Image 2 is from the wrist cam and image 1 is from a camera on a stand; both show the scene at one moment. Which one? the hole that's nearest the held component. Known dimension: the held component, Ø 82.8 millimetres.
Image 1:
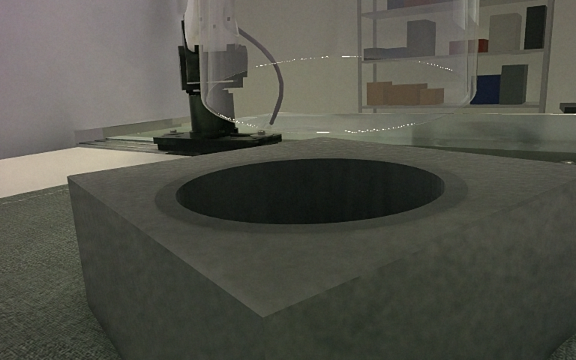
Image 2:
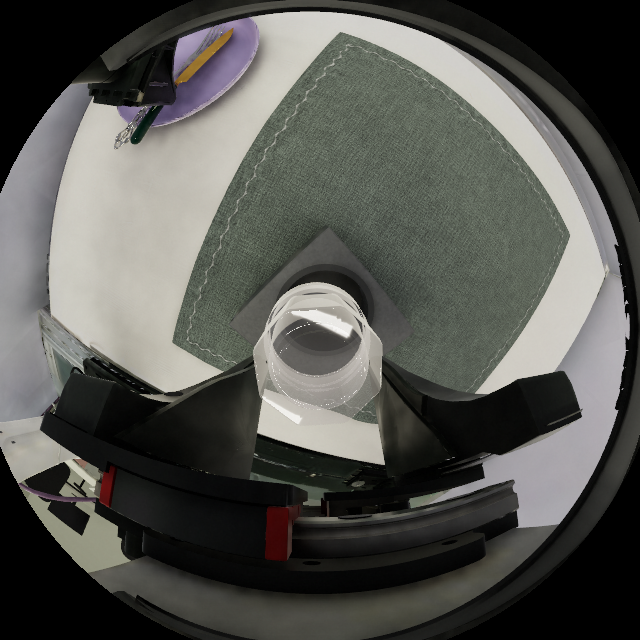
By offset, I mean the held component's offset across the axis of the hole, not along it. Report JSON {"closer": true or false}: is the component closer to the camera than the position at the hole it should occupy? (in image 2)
{"closer": false}

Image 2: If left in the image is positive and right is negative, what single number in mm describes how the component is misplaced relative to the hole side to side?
+9.4 mm

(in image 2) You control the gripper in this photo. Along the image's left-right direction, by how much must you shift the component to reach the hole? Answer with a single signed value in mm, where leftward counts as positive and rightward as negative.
-9.4 mm

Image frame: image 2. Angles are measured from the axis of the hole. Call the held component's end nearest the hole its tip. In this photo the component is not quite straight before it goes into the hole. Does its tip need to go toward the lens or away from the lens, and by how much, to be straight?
Toward the lens, 14.7°

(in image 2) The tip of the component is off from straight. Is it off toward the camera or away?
away
